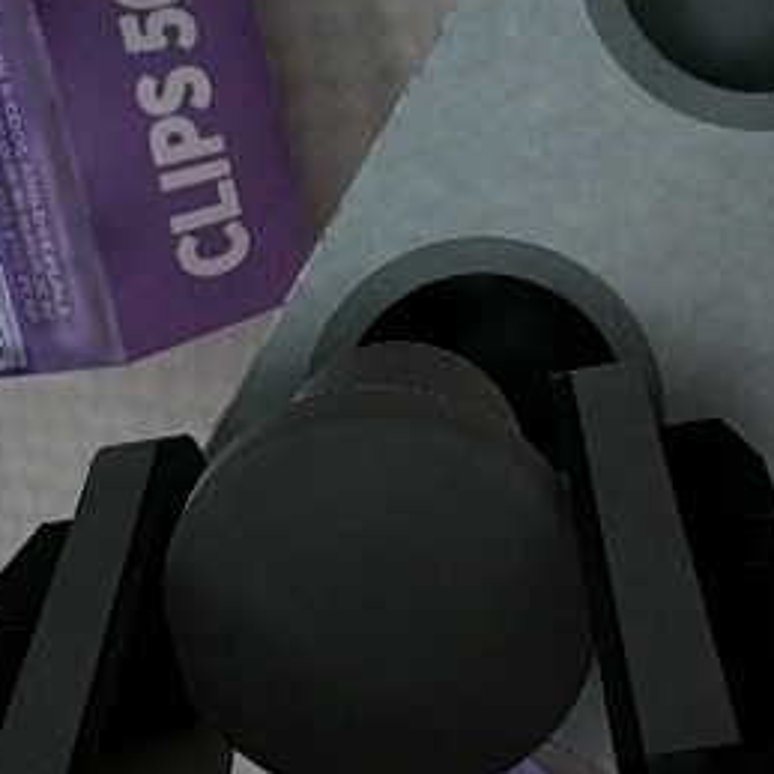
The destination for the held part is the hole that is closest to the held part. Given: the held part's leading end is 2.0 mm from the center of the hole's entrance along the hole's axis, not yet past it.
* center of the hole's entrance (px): (482, 416)
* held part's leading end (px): (402, 450)
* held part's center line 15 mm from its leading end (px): (390, 532)
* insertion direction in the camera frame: [0.04, -0.09, 1.00]
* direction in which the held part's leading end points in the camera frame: [0.06, -0.25, 0.97]
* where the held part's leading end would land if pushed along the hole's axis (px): (403, 444)
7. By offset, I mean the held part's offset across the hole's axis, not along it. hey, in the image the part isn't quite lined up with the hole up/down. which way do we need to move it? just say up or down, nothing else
up
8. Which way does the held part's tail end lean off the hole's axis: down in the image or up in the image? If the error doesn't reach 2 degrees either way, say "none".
down
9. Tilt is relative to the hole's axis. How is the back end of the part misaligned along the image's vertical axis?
Tilted down
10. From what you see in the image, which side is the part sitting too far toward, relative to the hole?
The left
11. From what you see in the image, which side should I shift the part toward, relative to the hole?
The right
